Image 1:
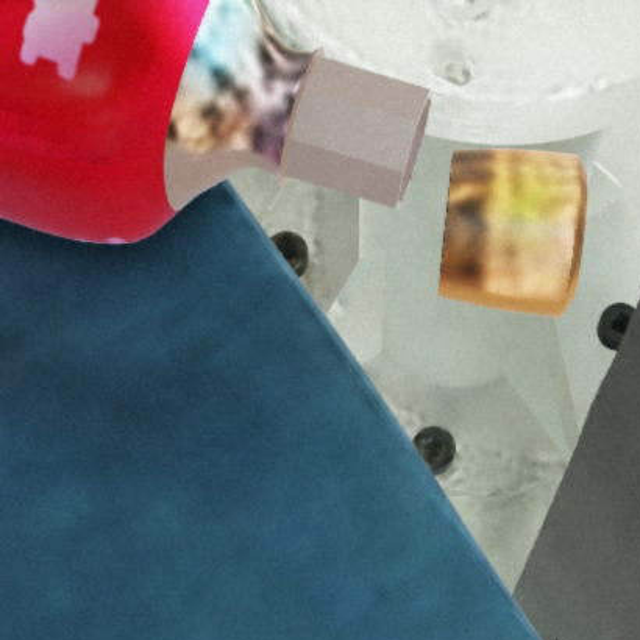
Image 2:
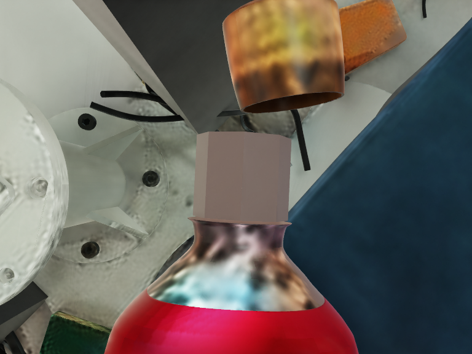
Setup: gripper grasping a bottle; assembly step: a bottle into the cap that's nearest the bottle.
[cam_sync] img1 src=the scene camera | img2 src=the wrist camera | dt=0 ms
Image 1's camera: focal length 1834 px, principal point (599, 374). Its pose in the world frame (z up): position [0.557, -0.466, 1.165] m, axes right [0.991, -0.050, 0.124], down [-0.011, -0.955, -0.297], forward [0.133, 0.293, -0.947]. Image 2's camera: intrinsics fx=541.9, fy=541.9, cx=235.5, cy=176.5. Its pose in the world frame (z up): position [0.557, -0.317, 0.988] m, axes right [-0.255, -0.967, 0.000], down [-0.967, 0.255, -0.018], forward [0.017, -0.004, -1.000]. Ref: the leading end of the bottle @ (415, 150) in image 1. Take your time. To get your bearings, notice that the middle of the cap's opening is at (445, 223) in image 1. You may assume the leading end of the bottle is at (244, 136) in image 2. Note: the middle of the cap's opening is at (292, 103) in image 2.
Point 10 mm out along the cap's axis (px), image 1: (392, 217)
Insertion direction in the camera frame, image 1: [0.99, 0.10, 0.10]
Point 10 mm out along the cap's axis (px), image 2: (297, 140)
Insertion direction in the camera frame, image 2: [-0.14, -0.99, 0.02]
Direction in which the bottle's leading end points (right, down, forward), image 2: [0.05, -1.00, 0.02]
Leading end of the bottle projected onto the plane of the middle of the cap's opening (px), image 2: (240, 110)
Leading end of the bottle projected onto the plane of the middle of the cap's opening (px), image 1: (452, 154)
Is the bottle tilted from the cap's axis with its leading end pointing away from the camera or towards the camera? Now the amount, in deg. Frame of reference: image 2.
Away, 1.2°
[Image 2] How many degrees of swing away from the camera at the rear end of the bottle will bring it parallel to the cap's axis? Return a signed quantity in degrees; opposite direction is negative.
1.2
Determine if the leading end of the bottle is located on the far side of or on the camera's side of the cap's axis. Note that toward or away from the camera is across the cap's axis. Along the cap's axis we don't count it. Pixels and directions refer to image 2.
Camera's side
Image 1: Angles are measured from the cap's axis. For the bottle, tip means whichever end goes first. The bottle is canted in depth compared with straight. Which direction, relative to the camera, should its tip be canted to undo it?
Away from the camera
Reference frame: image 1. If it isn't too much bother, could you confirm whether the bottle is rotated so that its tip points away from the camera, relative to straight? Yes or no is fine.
No
